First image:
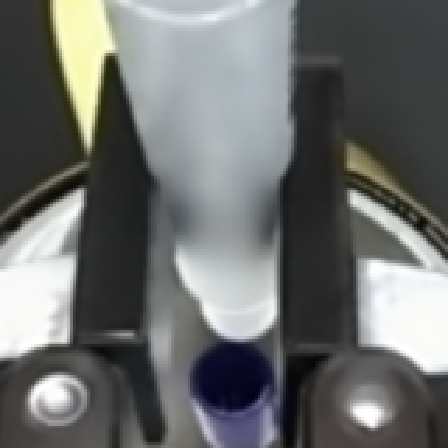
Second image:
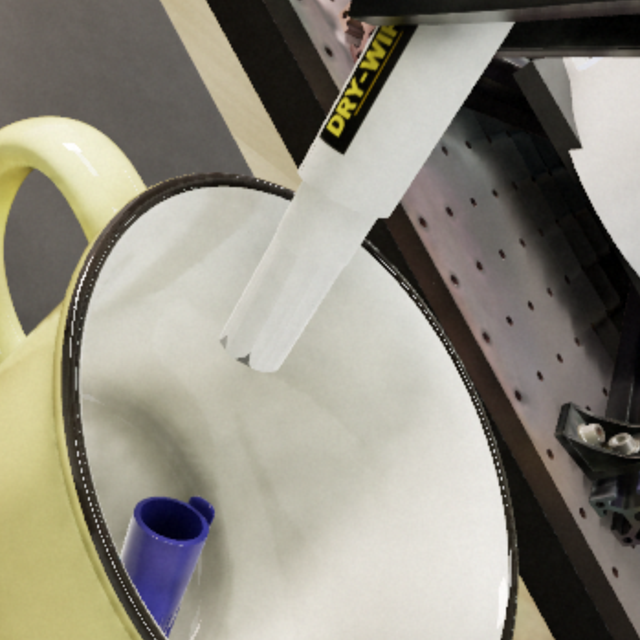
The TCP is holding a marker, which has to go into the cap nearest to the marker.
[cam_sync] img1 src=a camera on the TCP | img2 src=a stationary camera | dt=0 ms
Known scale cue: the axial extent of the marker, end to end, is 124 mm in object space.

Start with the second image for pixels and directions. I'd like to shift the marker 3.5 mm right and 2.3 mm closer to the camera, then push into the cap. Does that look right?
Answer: No. That move goes the wrong way. Swing the marker's tail end 10 deg left and 6 deg farther from the camera, pivoting on its leading end. Move the marker 3.5 mm left and 2.3 mm closer to the camera. Then guide it straight in.
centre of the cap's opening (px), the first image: [231, 380]
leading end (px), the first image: [240, 303]
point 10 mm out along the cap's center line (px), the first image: [227, 360]
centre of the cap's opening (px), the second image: [171, 519]
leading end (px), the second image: [249, 351]
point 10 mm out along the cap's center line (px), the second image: [184, 479]
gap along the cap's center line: 38.3 mm
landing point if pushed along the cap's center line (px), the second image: [189, 518]
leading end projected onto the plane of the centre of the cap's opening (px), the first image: [252, 386]
